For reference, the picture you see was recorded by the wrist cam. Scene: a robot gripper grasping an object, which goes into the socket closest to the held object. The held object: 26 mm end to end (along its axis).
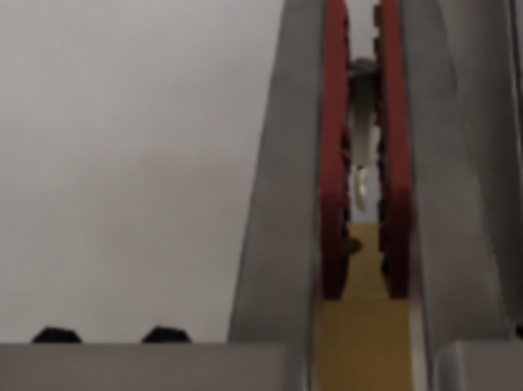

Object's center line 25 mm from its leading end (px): (362, 69)
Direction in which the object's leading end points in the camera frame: [-0.01, 0.86, 0.51]

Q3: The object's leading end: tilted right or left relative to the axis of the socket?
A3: Left

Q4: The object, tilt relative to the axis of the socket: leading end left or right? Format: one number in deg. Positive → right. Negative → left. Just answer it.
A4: -3.5

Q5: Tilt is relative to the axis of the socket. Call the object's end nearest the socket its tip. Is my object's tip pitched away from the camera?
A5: Yes.

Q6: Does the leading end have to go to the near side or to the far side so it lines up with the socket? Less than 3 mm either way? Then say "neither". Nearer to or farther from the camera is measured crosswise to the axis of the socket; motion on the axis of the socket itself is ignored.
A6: neither

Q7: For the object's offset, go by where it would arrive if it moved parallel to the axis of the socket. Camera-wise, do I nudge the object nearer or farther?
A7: nearer
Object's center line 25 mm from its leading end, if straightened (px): (349, 50)

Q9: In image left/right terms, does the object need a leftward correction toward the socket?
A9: Yes

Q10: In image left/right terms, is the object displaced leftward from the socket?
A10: No
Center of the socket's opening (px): (345, 246)
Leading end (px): (358, 206)
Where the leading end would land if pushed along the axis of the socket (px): (360, 238)
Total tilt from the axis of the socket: 14.4 degrees
